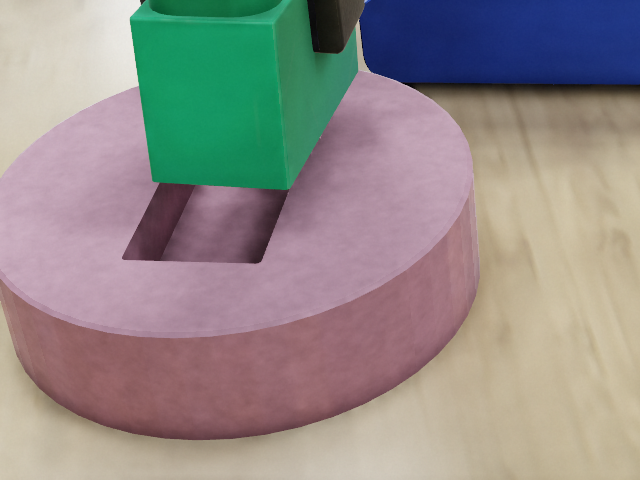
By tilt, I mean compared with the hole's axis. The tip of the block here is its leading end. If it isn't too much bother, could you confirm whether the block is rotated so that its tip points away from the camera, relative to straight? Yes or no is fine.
No

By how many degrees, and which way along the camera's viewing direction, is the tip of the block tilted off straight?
5.2° toward the camera

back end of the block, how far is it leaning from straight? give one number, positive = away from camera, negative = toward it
+5.2°

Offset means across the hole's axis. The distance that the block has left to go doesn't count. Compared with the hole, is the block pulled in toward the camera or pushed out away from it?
Pushed out

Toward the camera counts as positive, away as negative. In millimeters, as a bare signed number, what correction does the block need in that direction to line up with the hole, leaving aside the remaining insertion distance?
2

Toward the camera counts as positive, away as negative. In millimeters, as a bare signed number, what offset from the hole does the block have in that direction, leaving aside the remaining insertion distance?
-2

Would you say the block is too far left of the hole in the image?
No

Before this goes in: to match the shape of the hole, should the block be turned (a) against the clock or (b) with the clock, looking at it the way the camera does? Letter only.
a

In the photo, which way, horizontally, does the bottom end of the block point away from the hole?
Left

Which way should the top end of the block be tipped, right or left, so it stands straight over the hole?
It should be tipped left.

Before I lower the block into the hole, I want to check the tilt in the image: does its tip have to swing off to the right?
Yes
